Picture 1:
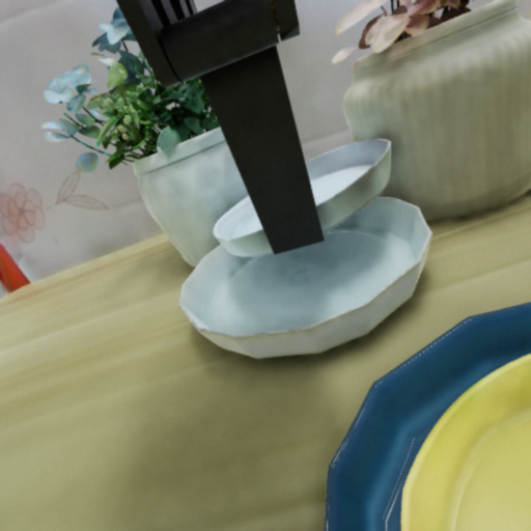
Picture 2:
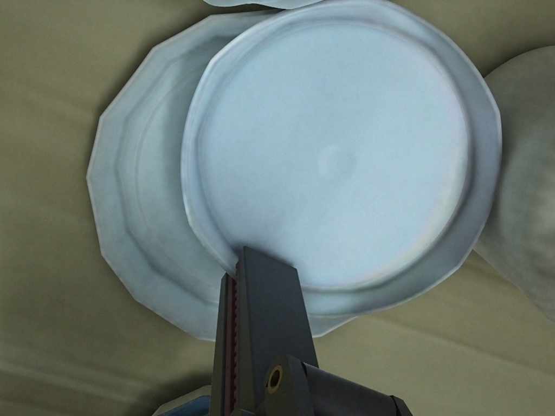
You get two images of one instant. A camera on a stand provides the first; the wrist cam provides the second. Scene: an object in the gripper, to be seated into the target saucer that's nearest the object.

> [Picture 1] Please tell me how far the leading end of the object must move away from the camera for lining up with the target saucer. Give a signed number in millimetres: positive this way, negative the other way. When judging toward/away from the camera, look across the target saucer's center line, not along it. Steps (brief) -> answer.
Picture 1: leading end at (304, 210), target saucer at (293, 248)
Picture 2: leading end at (335, 162), target saucer at (272, 194)
Let g be the gap along the axis, d the offset away from picture 1's camera, and s the offset to the right in picture 1
s ≈ 13.3 mm
In picture 1 it looks 19.5 mm out along the axis: 0.91 g + 0.42 d - 0.02 s = 19.5
In picture 2 it looks -1.1 mm out along the axis: 0.32 g - 0.62 d + 0.72 s = -1.1
Solving: g = 11.1 mm, d = 23.0 mm
Answer: -23.0
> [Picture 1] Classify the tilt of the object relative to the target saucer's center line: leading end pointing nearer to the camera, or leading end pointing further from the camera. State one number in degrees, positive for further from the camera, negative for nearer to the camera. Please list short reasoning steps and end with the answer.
If it were straight, the object would be seen about 71° from end-on
It's seen about 73° from end-on
Its rear end leans 73 - 71 = 2° further from the camera, so its leading end points nearer to the camera
Answer: -2
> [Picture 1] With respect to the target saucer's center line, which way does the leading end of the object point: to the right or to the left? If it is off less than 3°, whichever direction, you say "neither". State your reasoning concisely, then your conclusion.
Leading end at (304, 210)
10 mm back along its center line: (297, 195)
If it were straight, that would be at (299, 194)
The difference has a component of 2.4 px to the left
At about 1.71 px/mm, that's 2.4 / 1.71 = 1.4 mm
Its rear end leans asin(1.4 / 10) = 8° that way, so its leading end points to the right
Answer: Right
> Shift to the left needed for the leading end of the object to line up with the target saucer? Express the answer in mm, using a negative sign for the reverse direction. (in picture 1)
13.3
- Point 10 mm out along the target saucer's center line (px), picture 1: (287, 232)
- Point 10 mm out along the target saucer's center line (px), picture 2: (275, 202)
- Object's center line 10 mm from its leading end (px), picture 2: (339, 166)
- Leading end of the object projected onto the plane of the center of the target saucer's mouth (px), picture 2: (328, 155)
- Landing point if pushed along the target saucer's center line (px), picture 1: (309, 226)
